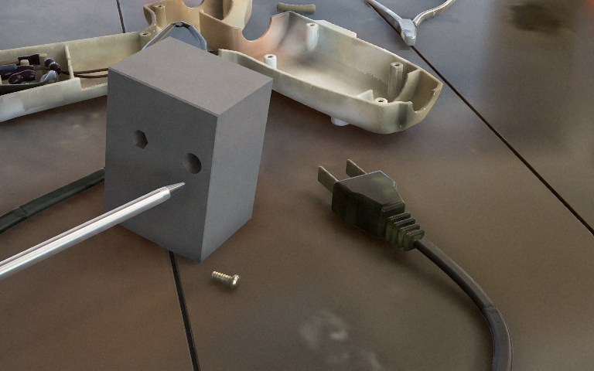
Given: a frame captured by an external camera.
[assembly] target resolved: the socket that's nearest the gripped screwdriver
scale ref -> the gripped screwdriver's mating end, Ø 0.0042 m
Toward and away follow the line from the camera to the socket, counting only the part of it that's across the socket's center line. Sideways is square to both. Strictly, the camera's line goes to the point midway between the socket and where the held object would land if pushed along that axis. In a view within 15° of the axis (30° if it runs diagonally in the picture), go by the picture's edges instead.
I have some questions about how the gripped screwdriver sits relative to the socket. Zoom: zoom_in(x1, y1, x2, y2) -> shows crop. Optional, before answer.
zoom_in(100, 120, 230, 250)
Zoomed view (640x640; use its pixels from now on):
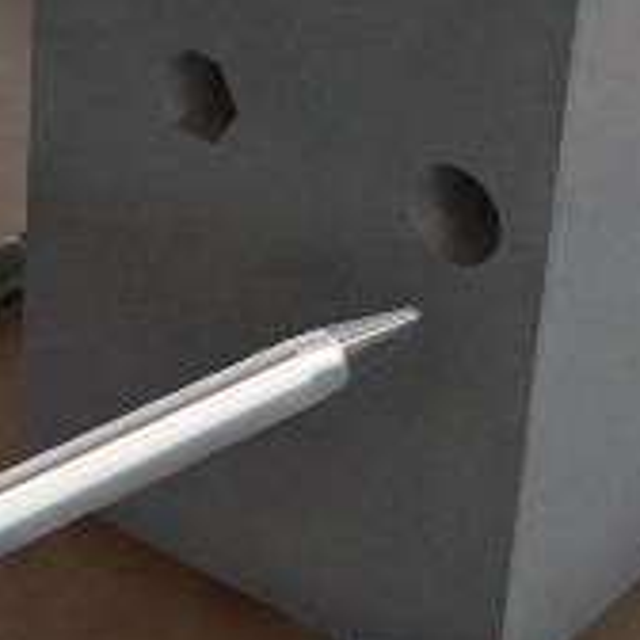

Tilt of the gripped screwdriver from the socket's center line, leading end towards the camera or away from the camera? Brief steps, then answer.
If it were straight, the gripped screwdriver would be seen about 46° from end-on
It's seen about 59° from end-on
Its tail end leans 59 - 46 = 13° away from the camera, so its leading end points towards the camera
Answer: Towards

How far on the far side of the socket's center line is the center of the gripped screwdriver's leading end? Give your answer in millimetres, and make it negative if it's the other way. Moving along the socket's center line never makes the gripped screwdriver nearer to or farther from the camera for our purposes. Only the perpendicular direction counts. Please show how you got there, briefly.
Leading end at (417, 316), socket at (453, 214)
Gap along the axis ≈ 4.2 mm
Pushed straight in, it lands at (457, 286)
Its miss has a component of 39.5 px away from the camera
Scale that way ≈ 11.48 px/mm
Offset = 39.5 / 11.48 = 3.4 mm
Answer: 3.4

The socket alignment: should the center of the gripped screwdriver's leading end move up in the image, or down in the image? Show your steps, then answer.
Leading end at (417, 316), socket at (453, 214)
Gap along the axis ≈ 4.2 mm
Pushed straight in, it lands at (457, 286)
Its miss has a component of 60.3 px down in the image
Scale that way ≈ 16.39 px/mm
Offset = 60.3 / 16.39 = 3.7 mm
Answer: Up

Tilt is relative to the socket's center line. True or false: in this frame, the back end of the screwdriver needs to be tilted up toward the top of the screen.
False
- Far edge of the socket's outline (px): (421, 238)
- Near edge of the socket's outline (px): (486, 190)
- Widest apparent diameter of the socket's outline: 114 px
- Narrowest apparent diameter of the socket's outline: 81 px
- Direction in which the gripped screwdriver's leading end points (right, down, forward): [0.69, -0.37, 0.62]
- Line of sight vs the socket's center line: 45°
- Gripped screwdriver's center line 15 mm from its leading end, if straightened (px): (266, 428)
